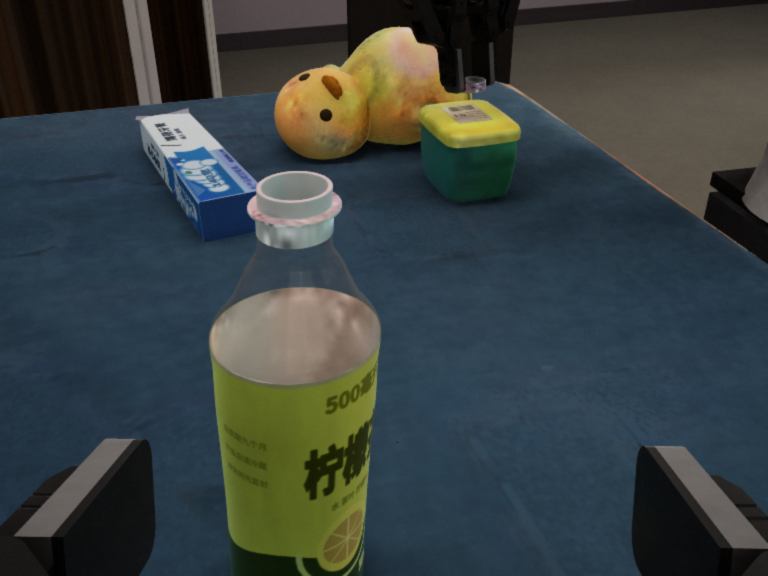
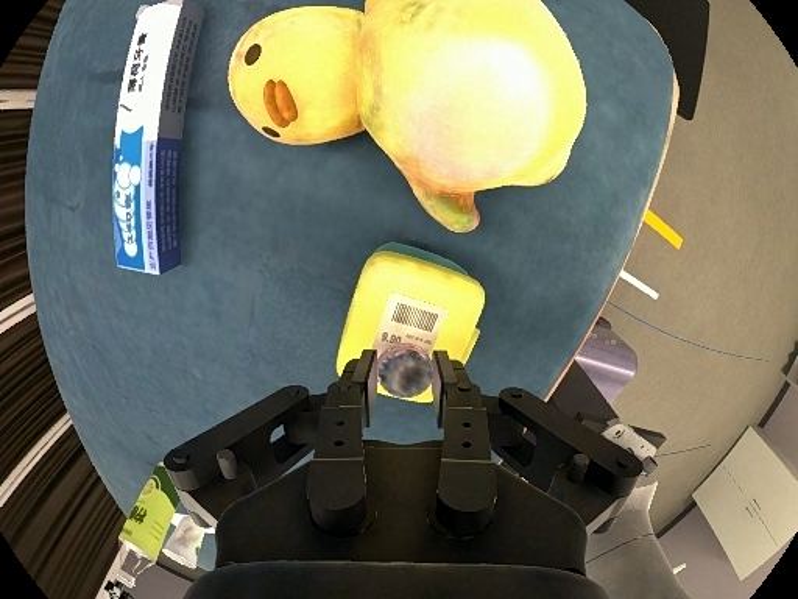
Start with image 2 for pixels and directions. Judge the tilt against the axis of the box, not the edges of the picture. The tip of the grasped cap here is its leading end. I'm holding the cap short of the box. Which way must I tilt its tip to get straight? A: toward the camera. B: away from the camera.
A
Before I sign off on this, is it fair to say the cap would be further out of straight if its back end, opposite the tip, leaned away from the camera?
No
